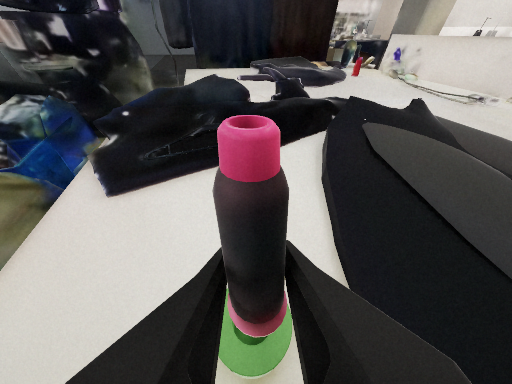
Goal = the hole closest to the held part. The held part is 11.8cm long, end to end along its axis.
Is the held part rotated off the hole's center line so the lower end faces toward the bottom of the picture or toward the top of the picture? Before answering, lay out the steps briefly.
Lower end at (257, 301)
50 mm back along its center line: (256, 259)
If it were straight, that would be at (259, 267)
The difference has a component of 8.0 px toward the top of the picture
At about 1.91 px/mm, that's 8.0 / 1.91 = 4.2 mm
Its upper end leans asin(4.2 / 50) = 5° that way, so its lower end points toward the bottom of the picture
Answer: down
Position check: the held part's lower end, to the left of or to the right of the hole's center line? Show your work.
Lower end at (257, 301), hole at (251, 319)
Gap along the axis ≈ 88.9 mm
Pushed straight in, it lands at (255, 330)
Its miss has a component of 3.5 px to the right
Scale that way ≈ 0.97 px/mm
Offset = 3.5 / 0.97 = 3.6 mm
Answer: right
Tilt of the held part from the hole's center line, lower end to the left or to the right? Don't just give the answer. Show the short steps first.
Lower end at (257, 301)
50 mm back along its center line: (256, 259)
If it were straight, that would be at (259, 267)
The difference has a component of 2.8 px to the left
At about 1.98 px/mm, that's 2.8 / 1.98 = 1.4 mm
Its upper end leans asin(1.4 / 50) = 2° that way, so its lower end points to the right
Answer: right
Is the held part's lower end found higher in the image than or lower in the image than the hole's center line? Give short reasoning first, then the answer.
Lower end at (257, 301), hole at (251, 319)
Gap along the axis ≈ 88.9 mm
Pushed straight in, it lands at (255, 330)
Its miss has a component of 11.4 px toward the bottom of the picture
Scale that way ≈ 1.18 px/mm
Offset = 11.4 / 1.18 = 9.7 mm
Answer: lower
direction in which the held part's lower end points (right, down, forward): [0.01, 0.80, 0.61]
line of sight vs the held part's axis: 22 degrees
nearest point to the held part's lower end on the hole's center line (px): (252, 285)
